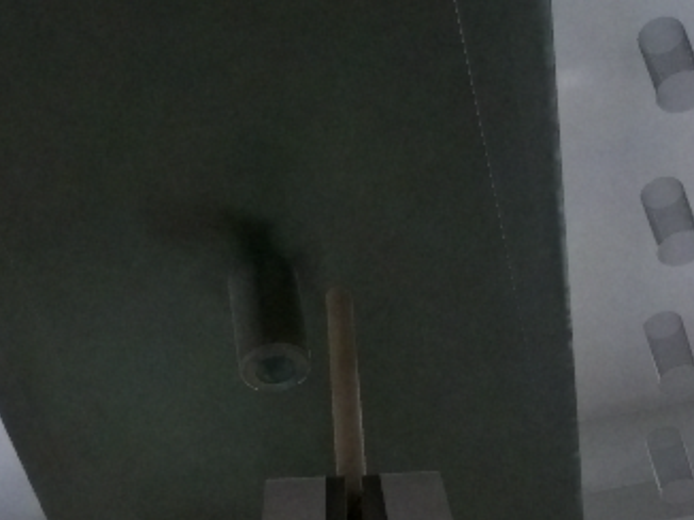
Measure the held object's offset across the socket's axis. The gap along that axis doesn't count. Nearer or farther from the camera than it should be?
nearer
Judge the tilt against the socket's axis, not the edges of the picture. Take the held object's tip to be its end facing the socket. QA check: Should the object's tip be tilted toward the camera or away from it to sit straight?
The tip should be tilted 9.6° toward the camera.
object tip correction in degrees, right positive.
-4.1
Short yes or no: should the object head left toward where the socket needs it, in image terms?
Yes
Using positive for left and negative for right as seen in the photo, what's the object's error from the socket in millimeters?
-7.6 mm
